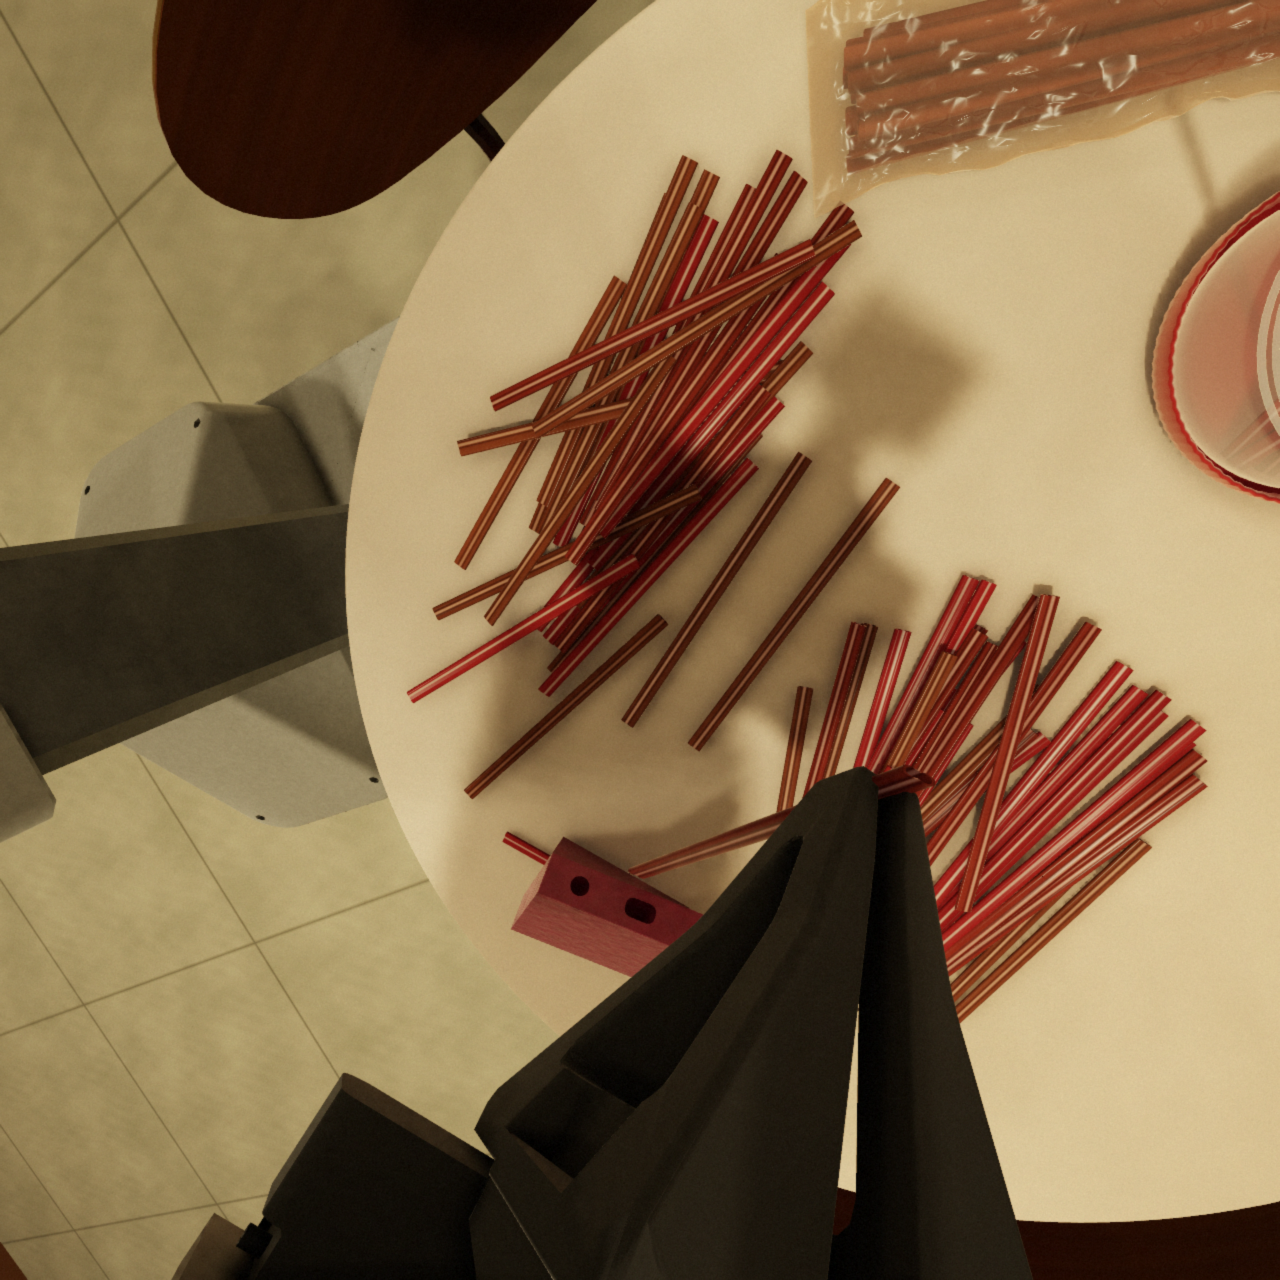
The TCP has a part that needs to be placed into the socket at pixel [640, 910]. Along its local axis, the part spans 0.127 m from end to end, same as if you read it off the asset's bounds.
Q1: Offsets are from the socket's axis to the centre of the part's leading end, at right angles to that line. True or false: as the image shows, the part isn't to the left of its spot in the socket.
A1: False
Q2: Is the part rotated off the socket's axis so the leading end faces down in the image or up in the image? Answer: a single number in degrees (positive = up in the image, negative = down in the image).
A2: 8.3
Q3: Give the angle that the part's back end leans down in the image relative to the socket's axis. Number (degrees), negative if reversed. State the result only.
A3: 8.3
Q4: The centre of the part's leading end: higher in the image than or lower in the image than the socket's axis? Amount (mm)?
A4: Higher, 5 mm
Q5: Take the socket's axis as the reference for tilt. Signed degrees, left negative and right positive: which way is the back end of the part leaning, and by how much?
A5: +2.9°
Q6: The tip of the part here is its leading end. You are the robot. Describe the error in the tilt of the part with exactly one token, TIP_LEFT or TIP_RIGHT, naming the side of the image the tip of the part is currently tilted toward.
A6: TIP_LEFT
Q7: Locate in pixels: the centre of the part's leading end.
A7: (636, 873)
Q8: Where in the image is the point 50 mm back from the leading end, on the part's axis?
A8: (706, 849)
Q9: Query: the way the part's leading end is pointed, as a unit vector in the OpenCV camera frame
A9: [-0.34, 0.40, 0.85]
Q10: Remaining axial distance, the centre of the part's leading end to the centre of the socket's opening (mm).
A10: 23 mm
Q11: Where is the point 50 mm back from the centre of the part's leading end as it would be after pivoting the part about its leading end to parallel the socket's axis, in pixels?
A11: (695, 819)
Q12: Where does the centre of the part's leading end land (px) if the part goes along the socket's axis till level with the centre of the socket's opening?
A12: (616, 891)
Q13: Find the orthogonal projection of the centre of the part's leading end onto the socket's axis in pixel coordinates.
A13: (662, 893)
